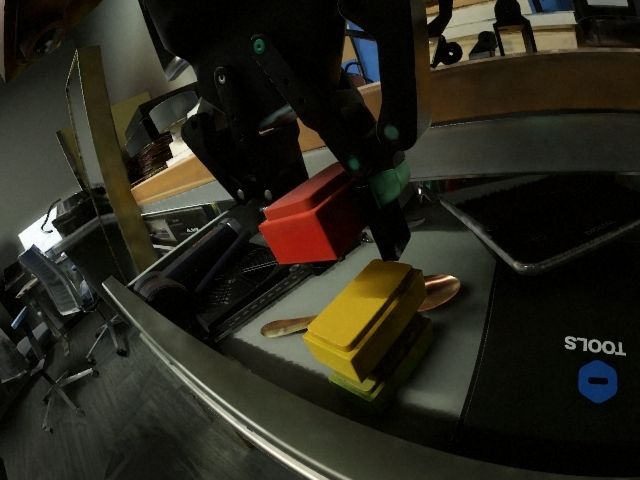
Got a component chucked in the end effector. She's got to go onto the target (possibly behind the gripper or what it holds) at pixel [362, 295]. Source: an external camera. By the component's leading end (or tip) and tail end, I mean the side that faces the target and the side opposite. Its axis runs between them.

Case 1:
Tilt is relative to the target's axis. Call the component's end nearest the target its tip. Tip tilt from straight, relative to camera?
6° toward the camera.
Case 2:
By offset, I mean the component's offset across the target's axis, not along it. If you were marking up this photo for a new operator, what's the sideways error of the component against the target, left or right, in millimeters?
Right, 4 mm
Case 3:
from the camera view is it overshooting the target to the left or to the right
to the right
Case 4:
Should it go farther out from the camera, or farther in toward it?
Farther in toward the camera, 10 mm.
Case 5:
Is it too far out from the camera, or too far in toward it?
Too far out from the camera, 10 mm.
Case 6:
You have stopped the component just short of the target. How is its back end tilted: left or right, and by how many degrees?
Left, 5°
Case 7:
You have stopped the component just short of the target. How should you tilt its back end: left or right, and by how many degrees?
Right, 5°
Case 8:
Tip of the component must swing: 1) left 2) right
1
